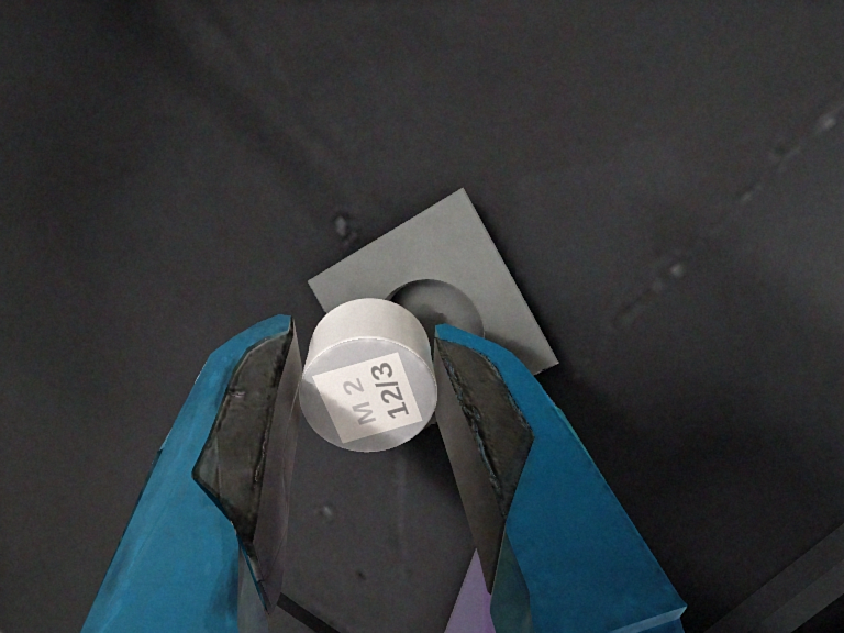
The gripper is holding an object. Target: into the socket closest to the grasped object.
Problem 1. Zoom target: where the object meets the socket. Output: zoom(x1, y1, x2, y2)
zoom(200, 160, 500, 460)
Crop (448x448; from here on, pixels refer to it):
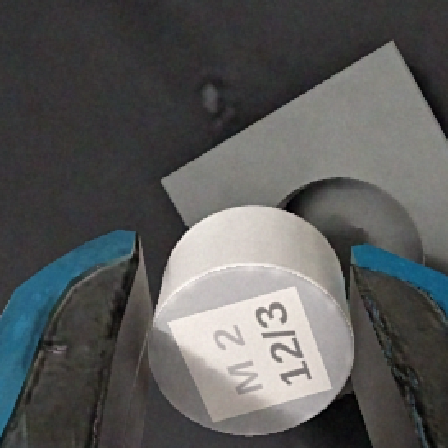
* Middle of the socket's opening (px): (339, 262)
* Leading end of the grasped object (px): (254, 288)
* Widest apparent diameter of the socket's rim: 169 px
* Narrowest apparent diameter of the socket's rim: 164 px
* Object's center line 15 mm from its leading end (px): (254, 323)
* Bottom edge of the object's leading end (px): (256, 362)
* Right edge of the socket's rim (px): (424, 264)
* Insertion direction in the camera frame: [0.14, -0.13, 0.98]
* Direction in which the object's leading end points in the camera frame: [-0.10, -0.40, 0.91]
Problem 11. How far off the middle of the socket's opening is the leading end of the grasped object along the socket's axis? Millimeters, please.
Unclear when looking along the axis: about 14 to 31 mm. A side view would settle it.
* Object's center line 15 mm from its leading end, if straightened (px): (236, 304)
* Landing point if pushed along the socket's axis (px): (273, 272)
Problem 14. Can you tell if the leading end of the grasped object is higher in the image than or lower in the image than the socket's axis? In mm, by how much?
Lower, 3.2 mm
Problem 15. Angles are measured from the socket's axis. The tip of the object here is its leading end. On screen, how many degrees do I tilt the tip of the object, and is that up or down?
16°, down
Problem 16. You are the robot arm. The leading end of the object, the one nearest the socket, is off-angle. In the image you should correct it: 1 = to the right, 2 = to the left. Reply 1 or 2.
1
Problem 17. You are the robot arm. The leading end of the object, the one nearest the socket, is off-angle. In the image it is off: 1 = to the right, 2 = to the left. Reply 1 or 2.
2
